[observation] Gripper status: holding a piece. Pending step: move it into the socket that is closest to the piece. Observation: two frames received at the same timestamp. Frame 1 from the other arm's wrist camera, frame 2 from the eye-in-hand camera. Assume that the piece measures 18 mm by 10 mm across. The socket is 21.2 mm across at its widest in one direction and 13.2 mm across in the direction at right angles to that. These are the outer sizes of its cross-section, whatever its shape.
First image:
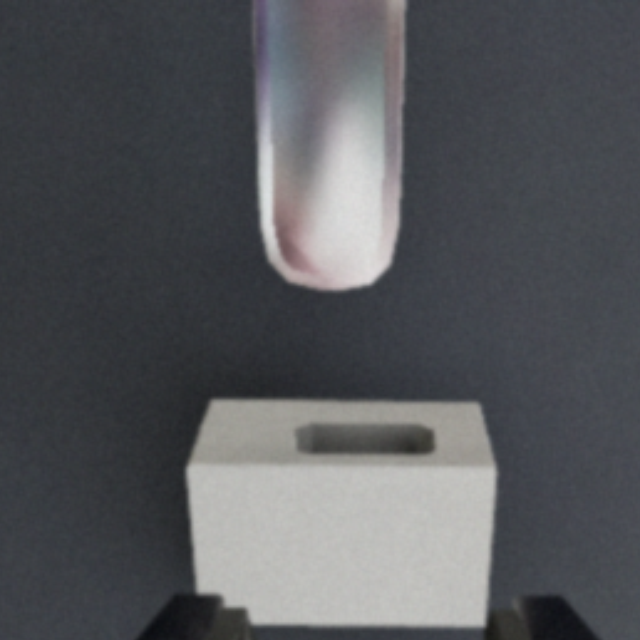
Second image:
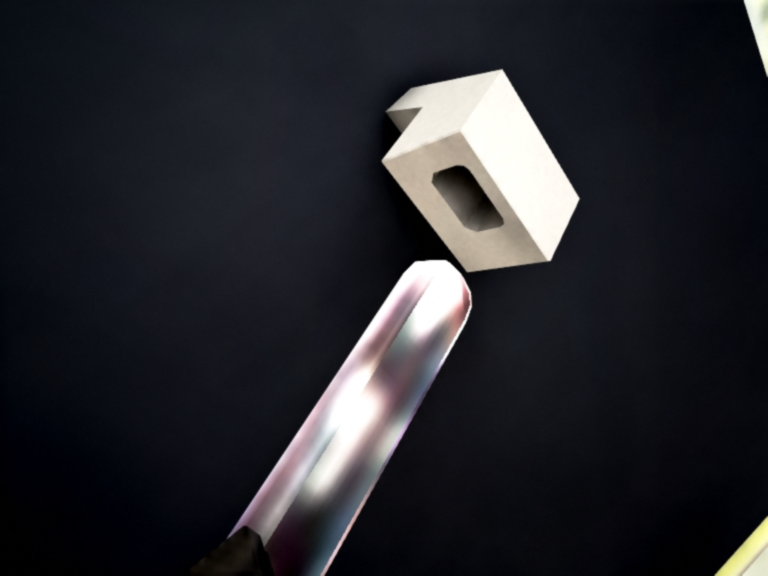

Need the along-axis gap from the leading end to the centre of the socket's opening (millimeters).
22.8
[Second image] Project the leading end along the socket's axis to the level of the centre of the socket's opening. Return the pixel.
(486, 211)
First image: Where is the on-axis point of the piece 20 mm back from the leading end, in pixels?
(330, 120)
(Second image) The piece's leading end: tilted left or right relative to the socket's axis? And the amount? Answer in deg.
0.9° right
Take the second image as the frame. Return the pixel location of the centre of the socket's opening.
(466, 200)
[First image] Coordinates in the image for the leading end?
(331, 285)
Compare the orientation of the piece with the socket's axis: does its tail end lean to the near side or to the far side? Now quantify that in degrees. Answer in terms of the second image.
0.7° to the far side
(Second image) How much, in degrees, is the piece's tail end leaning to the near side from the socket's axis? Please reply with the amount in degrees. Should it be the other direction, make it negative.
-0.7
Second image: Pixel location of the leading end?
(449, 274)
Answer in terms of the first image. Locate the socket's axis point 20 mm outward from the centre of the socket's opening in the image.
(365, 300)
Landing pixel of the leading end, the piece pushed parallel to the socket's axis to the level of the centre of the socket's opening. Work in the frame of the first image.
(332, 445)
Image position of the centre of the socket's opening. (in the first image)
(364, 438)
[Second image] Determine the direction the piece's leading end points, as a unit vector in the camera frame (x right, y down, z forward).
[0.50, -0.73, 0.47]
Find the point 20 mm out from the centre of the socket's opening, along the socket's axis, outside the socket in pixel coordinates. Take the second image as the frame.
(433, 254)
